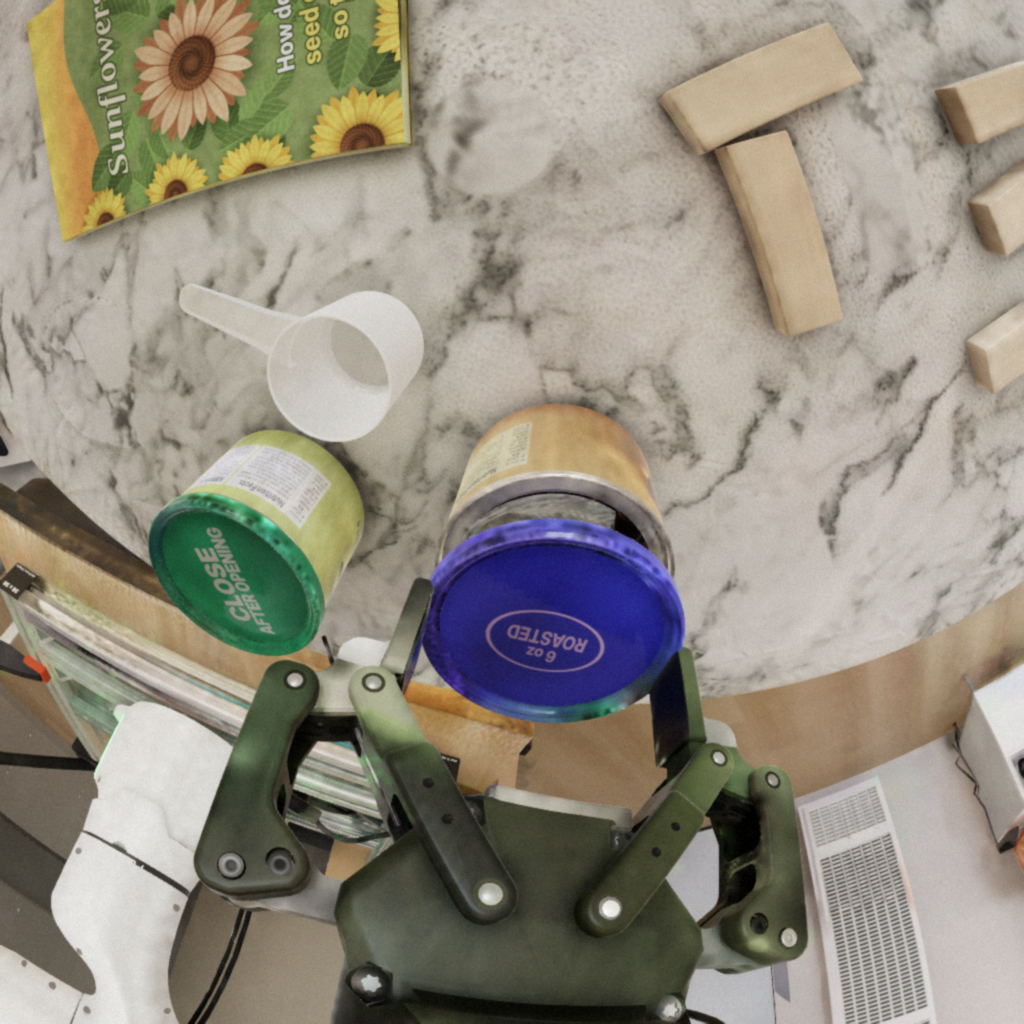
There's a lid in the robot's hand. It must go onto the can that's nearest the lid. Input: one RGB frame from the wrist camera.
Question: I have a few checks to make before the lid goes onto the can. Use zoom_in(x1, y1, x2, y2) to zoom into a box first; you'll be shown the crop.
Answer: zoom_in(420, 390, 800, 770)
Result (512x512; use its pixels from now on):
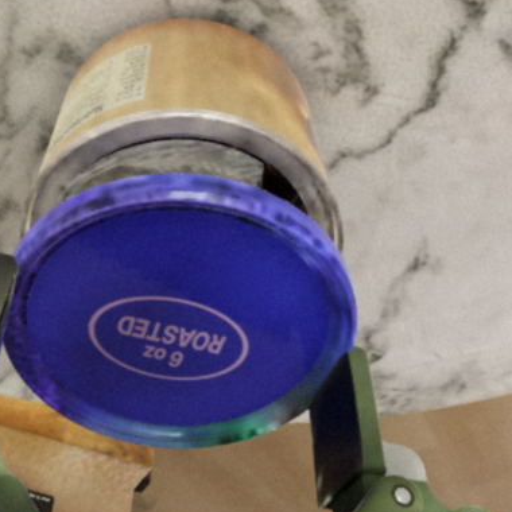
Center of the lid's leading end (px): (177, 322)
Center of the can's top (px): (181, 257)
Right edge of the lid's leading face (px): (351, 327)
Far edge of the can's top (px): (176, 363)
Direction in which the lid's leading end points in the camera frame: [0.10, -0.51, 0.85]
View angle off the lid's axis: 44 deg
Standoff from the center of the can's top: 19.6 mm
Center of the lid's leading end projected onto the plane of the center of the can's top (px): (179, 269)
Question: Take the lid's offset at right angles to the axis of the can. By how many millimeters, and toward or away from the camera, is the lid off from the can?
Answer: 4.3 mm away from the camera.
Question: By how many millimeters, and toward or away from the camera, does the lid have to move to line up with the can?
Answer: 4.3 mm toward the camera.
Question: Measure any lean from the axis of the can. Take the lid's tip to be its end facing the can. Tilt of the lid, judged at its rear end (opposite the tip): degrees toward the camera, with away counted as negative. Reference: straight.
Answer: 3°
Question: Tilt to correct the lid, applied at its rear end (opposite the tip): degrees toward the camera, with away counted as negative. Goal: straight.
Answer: -3°
